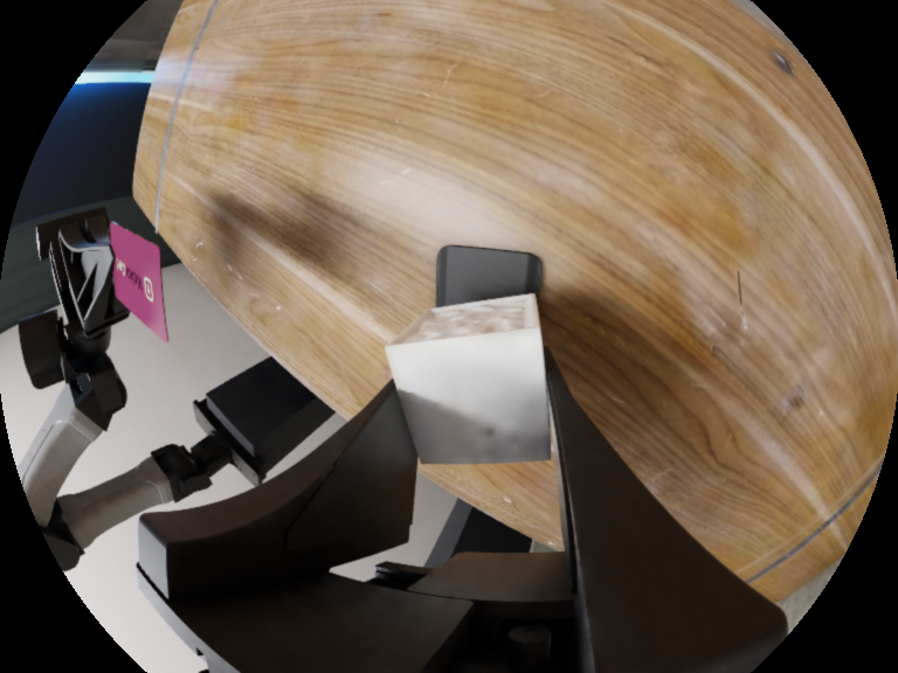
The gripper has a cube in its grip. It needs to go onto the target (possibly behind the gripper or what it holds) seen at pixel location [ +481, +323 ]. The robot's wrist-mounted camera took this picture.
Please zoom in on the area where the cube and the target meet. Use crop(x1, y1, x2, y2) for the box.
crop(350, 230, 610, 490)
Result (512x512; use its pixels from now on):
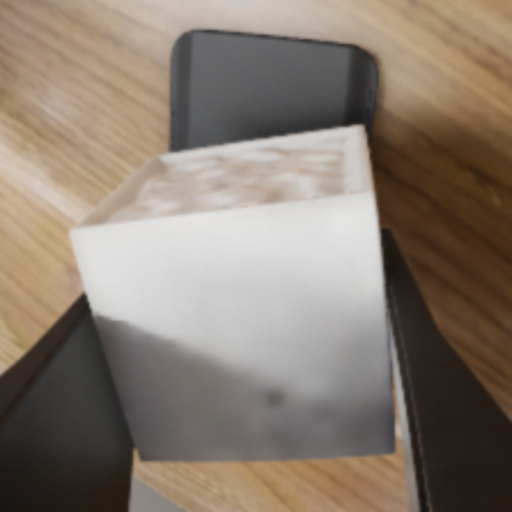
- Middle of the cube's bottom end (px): (273,240)
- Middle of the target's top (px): (258,184)
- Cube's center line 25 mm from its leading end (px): (260,284)
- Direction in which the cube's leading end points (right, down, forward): [0.23, -0.33, 0.91]
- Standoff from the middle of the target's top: 34 mm
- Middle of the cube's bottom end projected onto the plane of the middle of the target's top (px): (300,196)
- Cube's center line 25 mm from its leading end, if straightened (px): (246,286)
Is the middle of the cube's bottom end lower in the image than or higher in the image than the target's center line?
Lower
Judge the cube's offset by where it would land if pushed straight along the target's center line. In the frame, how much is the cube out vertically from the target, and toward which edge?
2 mm, toward the bottom edge
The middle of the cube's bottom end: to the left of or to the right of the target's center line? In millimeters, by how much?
13 mm right
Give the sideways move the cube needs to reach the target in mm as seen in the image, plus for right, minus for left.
-13 mm
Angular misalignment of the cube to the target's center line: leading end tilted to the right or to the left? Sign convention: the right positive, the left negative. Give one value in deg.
-7.5
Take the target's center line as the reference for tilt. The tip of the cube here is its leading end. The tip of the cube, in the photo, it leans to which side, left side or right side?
left
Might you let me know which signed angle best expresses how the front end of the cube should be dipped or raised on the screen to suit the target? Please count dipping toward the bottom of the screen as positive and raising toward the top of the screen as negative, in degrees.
-2.1°
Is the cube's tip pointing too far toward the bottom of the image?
Yes
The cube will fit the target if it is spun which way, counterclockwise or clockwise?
clockwise
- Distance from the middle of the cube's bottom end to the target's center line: 14 mm
